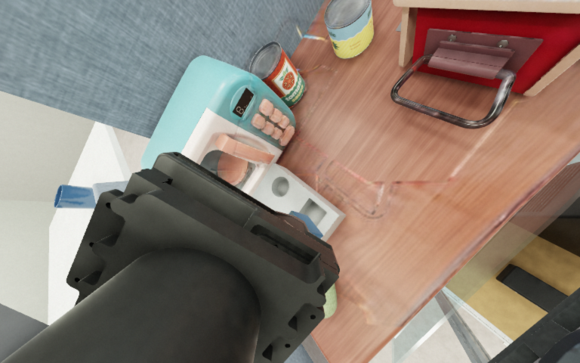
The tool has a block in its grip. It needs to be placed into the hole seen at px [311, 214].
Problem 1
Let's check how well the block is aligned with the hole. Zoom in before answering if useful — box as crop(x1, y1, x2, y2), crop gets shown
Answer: crop(260, 170, 370, 280)
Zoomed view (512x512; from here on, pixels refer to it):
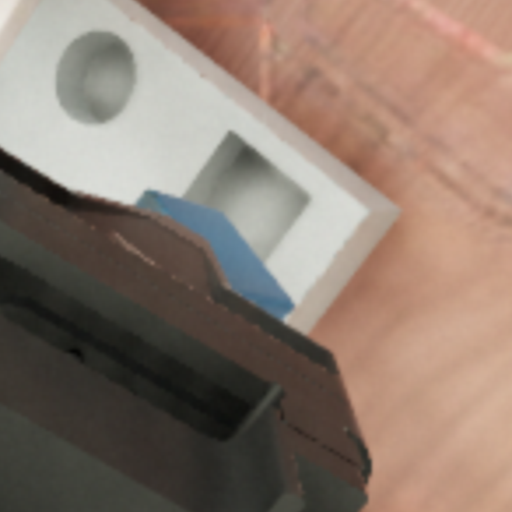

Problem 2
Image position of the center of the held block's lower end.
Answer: (217, 301)

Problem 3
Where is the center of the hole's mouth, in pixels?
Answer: (238, 205)

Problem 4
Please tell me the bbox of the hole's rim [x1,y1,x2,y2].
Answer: [170, 128, 313, 286]

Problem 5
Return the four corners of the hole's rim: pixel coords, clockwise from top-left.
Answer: (230, 128), (313, 197), (247, 286), (170, 212)

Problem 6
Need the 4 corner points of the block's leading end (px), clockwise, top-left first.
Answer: (222, 208), (299, 306), (211, 400), (145, 296)

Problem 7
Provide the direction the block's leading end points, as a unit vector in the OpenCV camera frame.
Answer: [0.62, 0.31, 0.72]

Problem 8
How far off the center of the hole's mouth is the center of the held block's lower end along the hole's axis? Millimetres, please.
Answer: Unclear from this far: probably 19 to 44 mm. A closer look would settle it.

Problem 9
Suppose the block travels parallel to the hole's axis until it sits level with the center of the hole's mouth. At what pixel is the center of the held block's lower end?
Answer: (271, 288)

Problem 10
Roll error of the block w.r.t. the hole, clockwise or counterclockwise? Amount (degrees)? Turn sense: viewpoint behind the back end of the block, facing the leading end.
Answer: clockwise, 5 degrees

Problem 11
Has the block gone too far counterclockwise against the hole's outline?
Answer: No

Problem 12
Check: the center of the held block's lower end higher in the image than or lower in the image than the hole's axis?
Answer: lower

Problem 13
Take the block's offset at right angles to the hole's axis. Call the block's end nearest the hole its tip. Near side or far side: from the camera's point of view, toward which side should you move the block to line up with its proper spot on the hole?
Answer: Far side

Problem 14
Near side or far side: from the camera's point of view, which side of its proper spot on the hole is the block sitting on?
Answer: Near side

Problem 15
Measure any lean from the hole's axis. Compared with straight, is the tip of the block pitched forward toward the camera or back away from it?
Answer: The tip is pitched forward toward the camera.
